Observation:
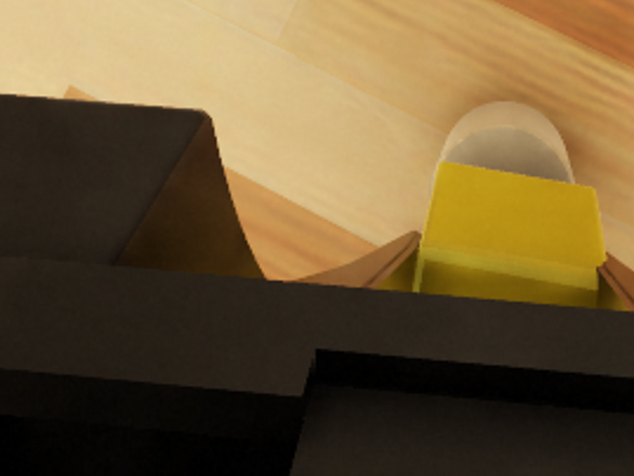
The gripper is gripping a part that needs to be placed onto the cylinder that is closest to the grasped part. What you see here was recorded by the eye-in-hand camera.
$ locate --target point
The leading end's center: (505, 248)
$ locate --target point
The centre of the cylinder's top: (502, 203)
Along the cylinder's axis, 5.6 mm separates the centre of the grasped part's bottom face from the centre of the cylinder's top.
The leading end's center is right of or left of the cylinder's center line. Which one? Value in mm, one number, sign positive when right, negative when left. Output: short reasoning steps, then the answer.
Leading end at (505, 248), cylinder at (502, 203)
Gap along the axis ≈ 5.6 mm
Pushed straight on, it lands at (505, 238)
Its miss has a component of 4.6 px right
Scale that way ≈ 5.22 px/mm
Offset = 4.6 / 5.22 = 0.9 mm
Final answer: 0.9

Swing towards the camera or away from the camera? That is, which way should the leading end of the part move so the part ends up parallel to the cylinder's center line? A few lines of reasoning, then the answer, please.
If it were straight, the part would be seen about 17° from end-on
It's seen about 29° from end-on
Its back end leans 29 - 17 = 12° away from the camera, so its leading end points towards the camera
Final answer: Away

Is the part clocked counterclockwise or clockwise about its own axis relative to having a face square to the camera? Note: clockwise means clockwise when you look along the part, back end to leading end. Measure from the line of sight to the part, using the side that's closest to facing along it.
Clockwise

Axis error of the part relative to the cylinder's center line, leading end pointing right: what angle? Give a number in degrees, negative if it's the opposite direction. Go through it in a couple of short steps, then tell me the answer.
Leading end at (505, 248)
10 mm back along its center line: (503, 280)
If it were straight, that would be at (504, 267)
The difference has a component of 0.1 px left
At about 5.8 px/mm, that's 0.1 / 5.8 = 0.0 mm
Its back end leans asin(0.0 / 10) = 0° that way
Final answer: 0

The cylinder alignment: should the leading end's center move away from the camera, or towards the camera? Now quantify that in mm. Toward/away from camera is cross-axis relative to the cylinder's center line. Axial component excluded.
Towards, 6.2 mm

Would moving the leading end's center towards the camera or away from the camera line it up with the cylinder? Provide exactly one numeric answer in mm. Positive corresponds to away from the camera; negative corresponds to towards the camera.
-6.2

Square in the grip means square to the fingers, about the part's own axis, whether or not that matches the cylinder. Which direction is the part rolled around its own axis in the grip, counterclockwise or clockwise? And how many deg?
Clockwise, 6°

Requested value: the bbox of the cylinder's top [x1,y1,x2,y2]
[427, 125, 577, 284]

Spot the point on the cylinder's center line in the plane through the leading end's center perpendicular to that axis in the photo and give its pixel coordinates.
(502, 212)
